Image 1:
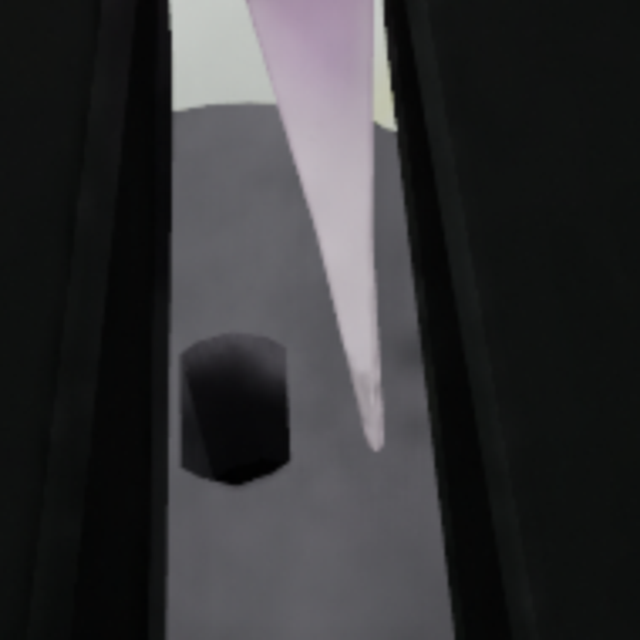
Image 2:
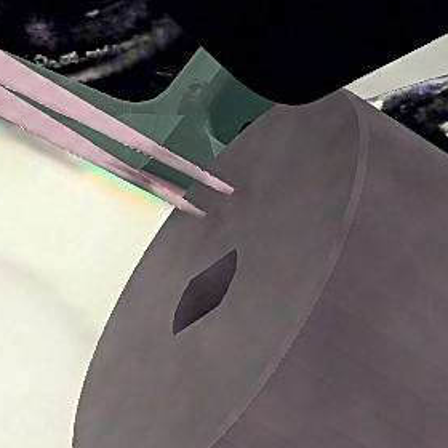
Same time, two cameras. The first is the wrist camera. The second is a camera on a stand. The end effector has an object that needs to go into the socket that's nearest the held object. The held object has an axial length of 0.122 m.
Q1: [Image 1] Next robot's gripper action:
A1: Tilt the object's back end 4° toward the viewer, pivoting on its leading end. Move the object 8 mm to the left and 3 mm away from the viewer. Then slide it straight in.
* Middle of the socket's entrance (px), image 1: [234, 407]
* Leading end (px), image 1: [373, 405]
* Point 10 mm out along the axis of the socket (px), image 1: [215, 330]
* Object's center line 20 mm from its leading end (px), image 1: [345, 220]
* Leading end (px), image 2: [217, 204]
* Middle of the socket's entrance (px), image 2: [204, 292]
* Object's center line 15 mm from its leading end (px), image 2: [81, 129]
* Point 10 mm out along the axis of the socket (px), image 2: [116, 239]
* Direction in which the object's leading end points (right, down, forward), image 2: [0.88, 0.44, 0.19]
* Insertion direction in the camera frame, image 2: [0.85, 0.46, 0.24]
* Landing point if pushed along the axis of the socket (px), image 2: [234, 214]
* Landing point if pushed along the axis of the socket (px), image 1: [376, 420]
